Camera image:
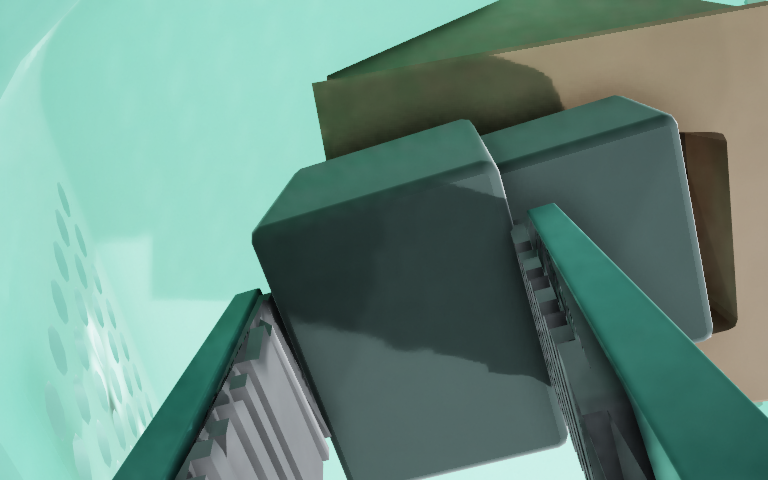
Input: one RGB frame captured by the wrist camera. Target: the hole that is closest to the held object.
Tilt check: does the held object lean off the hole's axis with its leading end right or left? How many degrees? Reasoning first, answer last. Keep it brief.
Leading end at (481, 234)
30 mm back along its center line: (502, 298)
If it were straight, that would be at (490, 277)
The difference has a component of 12.6 px right
At about 6.74 px/mm, that's 12.6 / 6.74 = 1.9 mm
Its back end leans asin(1.9 / 30) = 4° that way, so its leading end points left
Answer: left, 4°

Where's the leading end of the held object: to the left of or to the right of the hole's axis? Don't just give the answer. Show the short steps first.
Leading end at (481, 234), hole at (563, 255)
Gap along the axis ≈ 4.6 mm
Pushed straight in, it lands at (480, 229)
Its miss has a component of 84.3 px left
Scale that way ≈ 5.06 px/mm
Offset = 84.3 / 5.06 = 16.7 mm
Answer: left

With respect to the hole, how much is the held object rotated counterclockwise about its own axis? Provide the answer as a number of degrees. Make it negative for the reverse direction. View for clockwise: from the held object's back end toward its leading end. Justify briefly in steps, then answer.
Across its leading end, its midline runs from (331, 277) to (642, 189)
Matched to the hole, that would run from (326, 258) to (644, 209)
So it's rolled about 7° counterclockwise
Answer: 7

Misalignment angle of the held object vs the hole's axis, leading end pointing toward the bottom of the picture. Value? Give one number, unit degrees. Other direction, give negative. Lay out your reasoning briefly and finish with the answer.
Leading end at (481, 234)
30 mm back along its center line: (502, 298)
If it were straight, that would be at (490, 277)
The difference has a component of 20.9 px toward the bottom of the picture
At about 6.39 px/mm, that's 20.9 / 6.39 = 3.3 mm
Its back end leans asin(3.3 / 30) = 6° that way, so its leading end points toward the top of the picture
Answer: -6

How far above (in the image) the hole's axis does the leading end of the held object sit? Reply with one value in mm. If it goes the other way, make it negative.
4.9

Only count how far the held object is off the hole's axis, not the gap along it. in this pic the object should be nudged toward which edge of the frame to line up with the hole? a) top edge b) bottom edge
b

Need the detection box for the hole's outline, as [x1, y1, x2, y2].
[390, 132, 735, 383]

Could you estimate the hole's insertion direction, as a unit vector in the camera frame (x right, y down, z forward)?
[0.10, -0.22, 0.97]

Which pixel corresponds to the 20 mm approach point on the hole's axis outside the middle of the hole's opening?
(583, 284)

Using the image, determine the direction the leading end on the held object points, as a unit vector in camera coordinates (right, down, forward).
[0.04, -0.33, 0.94]

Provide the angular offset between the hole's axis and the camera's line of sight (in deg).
17°
